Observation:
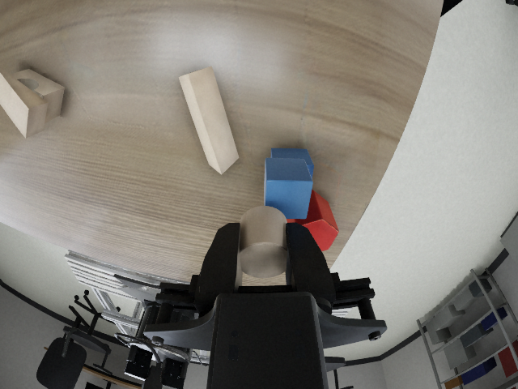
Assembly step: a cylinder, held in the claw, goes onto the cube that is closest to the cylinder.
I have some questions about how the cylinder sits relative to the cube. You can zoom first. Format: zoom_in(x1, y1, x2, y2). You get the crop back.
zoom_in(160, 140, 340, 320)
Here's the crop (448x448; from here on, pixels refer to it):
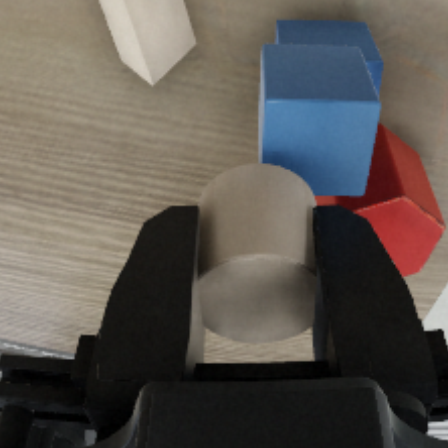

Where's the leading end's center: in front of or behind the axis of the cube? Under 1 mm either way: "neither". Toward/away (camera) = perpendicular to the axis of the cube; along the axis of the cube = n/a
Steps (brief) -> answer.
Leading end at (257, 209), cube at (318, 151)
Gap along the axis ≈ 4.5 mm
Pushed straight on, it lands at (257, 197)
Its miss has a component of 39.9 px away from the viewer
Scale that way ≈ 3.17 px/mm
Offset = 39.9 / 3.17 = 12.6 mm
Answer: behind

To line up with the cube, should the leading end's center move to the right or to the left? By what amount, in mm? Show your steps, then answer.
Leading end at (257, 209), cube at (318, 151)
Gap along the axis ≈ 4.5 mm
Pushed straight on, it lands at (257, 197)
Its miss has a component of 65.1 px to the left
Scale that way ≈ 4.07 px/mm
Offset = 65.1 / 4.07 = 16.0 mm
Answer: 16.0 mm right
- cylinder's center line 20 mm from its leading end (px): (258, 267)
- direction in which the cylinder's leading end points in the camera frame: [0.00, -0.55, 0.84]
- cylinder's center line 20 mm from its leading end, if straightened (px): (258, 269)
